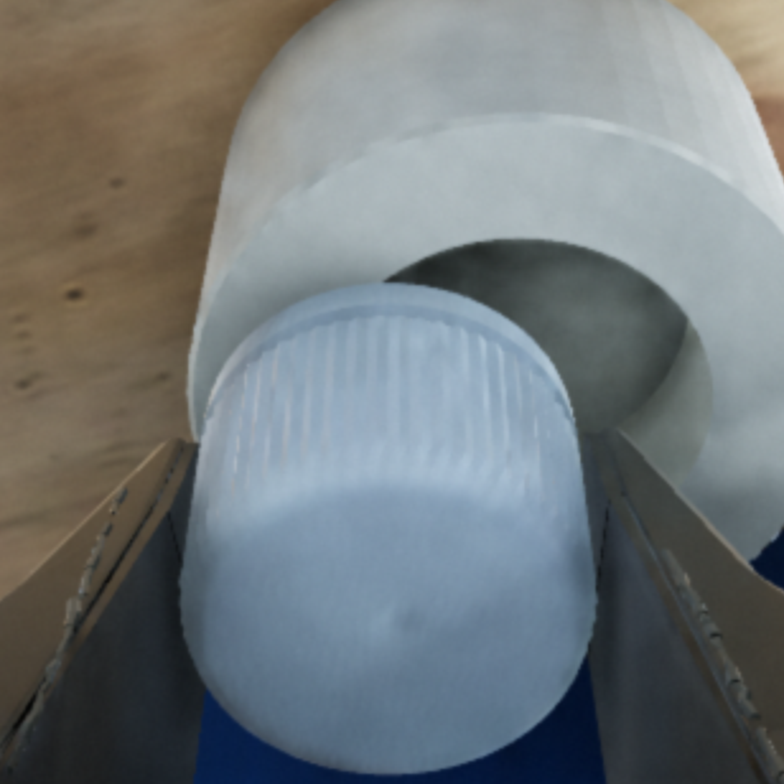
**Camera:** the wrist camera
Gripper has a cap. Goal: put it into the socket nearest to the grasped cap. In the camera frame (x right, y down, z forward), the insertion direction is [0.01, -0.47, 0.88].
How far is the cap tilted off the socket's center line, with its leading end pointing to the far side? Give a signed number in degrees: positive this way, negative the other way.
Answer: 1.1

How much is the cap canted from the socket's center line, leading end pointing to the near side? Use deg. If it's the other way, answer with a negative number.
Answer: -1.1

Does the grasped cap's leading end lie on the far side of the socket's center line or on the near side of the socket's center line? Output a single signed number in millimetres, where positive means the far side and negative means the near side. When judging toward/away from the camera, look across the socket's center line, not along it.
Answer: 2.5

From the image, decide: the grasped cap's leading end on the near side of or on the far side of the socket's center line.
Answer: Far side

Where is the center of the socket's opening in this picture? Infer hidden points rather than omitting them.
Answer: [514, 408]

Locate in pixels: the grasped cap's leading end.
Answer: [389, 441]

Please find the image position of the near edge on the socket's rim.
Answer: [511, 238]

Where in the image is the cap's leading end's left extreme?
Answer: [204, 447]

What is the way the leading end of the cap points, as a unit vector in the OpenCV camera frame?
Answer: [0.01, -0.45, 0.89]

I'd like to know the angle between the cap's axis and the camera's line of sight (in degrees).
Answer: 36.3°

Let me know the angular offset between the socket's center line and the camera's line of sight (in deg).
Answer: 36.5°

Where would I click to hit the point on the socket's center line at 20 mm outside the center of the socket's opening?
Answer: [528, 567]

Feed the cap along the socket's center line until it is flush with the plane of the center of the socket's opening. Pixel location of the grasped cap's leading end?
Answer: [389, 436]
